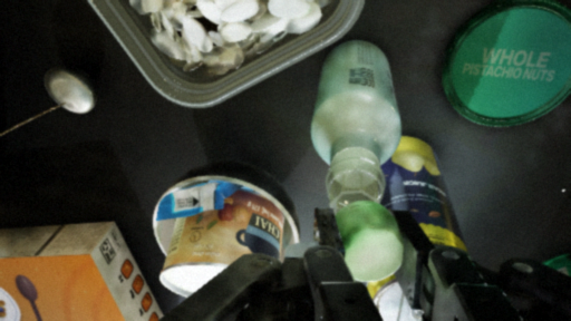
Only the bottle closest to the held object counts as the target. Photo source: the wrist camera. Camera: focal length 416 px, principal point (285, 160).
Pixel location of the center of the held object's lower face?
(362, 228)

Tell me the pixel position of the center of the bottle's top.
(355, 210)

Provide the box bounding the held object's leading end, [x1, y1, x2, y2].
[330, 200, 393, 254]

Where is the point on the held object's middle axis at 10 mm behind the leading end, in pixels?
(366, 242)

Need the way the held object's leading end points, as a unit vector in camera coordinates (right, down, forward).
[-0.01, -0.39, 0.92]

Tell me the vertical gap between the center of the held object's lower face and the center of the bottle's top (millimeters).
5

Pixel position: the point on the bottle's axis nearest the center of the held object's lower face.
(354, 218)

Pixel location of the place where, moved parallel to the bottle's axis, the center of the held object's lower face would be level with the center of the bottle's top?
(362, 219)

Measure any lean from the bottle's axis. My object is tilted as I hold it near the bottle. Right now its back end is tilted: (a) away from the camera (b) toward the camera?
b

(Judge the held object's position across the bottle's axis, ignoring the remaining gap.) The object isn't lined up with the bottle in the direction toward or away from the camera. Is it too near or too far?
Too far

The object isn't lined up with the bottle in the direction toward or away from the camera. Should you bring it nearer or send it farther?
Nearer

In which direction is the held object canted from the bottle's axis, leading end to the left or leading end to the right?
Left

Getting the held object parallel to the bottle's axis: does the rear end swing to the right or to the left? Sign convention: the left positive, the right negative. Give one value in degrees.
9
